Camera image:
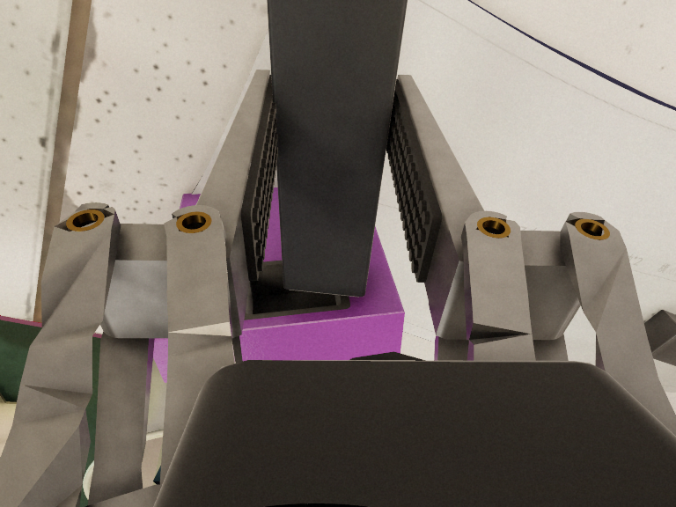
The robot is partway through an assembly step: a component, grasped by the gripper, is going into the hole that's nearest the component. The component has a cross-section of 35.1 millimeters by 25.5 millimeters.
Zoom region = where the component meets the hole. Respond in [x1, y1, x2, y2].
[110, 0, 530, 420]
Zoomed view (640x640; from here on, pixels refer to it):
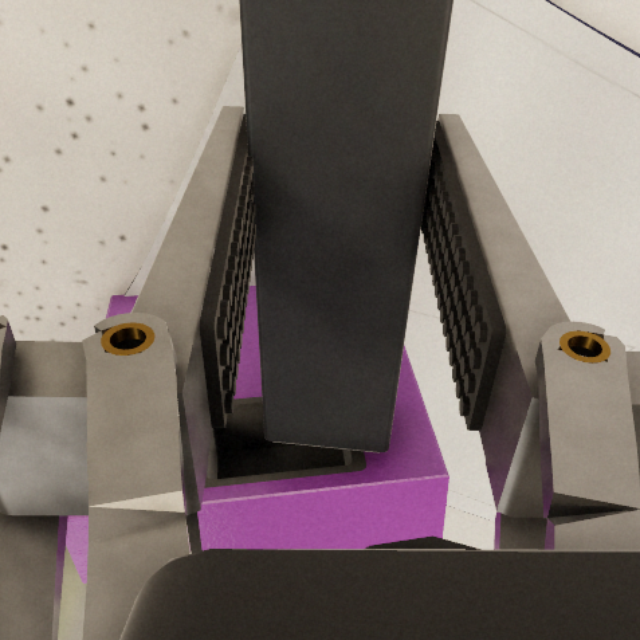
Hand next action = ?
Tilt the component's back end 3.0 deg to the left and 6.6 deg further from the camera, pivoting on its leading end. Turn it 12.9 deg anticlockwise, as seen from its back end. Move the component 16 mm to the left and 3 mm nearer to the camera. Then push it straight in.
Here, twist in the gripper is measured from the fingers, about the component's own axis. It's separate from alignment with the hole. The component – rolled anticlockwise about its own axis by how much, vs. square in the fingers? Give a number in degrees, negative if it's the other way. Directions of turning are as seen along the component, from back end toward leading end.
-6.8
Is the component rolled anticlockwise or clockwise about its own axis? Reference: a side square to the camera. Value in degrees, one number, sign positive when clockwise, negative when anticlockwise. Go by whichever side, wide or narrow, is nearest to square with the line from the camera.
4.2
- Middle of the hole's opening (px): (277, 434)
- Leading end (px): (330, 415)
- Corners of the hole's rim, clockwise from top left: (209, 407), (339, 394), (353, 464), (206, 480)
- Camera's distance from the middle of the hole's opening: 20.2 cm
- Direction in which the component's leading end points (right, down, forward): [-0.05, 0.70, 0.71]
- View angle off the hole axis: 47.1 deg
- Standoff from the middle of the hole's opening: 3 mm
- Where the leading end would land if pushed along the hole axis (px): (331, 424)
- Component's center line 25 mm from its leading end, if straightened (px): (327, 346)
